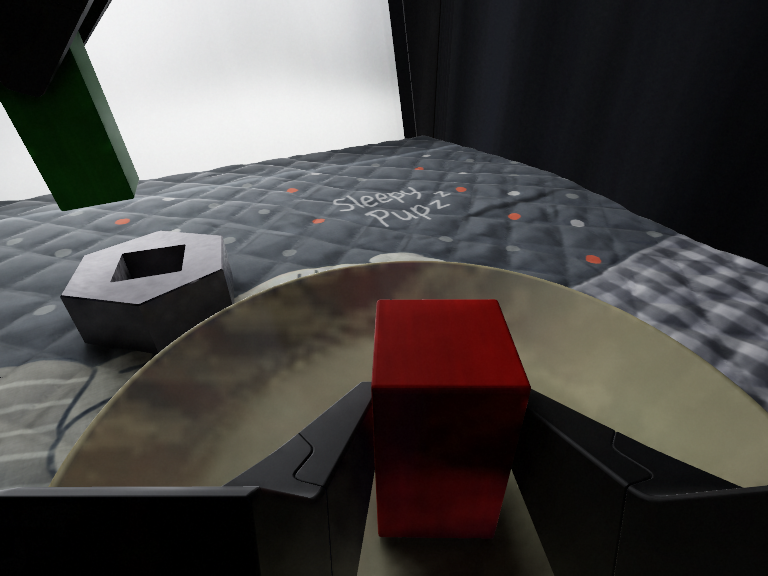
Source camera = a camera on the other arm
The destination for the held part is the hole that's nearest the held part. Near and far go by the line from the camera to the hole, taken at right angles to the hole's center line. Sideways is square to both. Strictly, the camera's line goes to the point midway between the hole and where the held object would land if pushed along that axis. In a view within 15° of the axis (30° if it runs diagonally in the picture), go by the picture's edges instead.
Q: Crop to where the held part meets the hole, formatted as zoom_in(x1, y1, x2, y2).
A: zoom_in(0, 10, 330, 340)
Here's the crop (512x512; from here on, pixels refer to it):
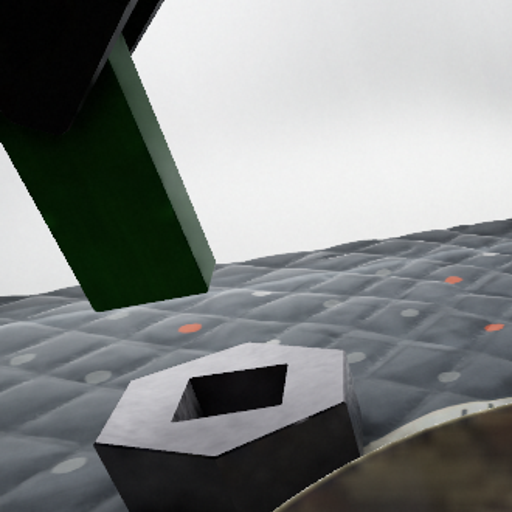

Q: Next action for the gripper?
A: Tilt the held part's back end 3° to the right, pivoting on its bottom. Twist it 3° clockwise, as seen from its back end. Move the held part 8.0 mm to the right and 13.0 mm nearer to the camera. Then push it straight in.

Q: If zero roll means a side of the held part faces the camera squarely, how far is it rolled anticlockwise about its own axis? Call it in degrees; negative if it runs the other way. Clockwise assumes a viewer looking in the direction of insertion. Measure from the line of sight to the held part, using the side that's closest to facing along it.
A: -14

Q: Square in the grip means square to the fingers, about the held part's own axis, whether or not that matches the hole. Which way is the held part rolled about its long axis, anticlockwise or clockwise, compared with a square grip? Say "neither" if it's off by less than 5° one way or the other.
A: neither
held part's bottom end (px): [160, 286]
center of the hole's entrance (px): [233, 390]
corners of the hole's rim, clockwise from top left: [189, 377], [288, 363], [281, 405], [170, 423]
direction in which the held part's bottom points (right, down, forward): [0.05, 0.82, 0.58]
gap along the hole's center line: 31.7 mm
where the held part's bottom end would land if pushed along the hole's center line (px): [199, 381]
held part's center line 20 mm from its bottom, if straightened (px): [132, 216]
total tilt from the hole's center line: 3°
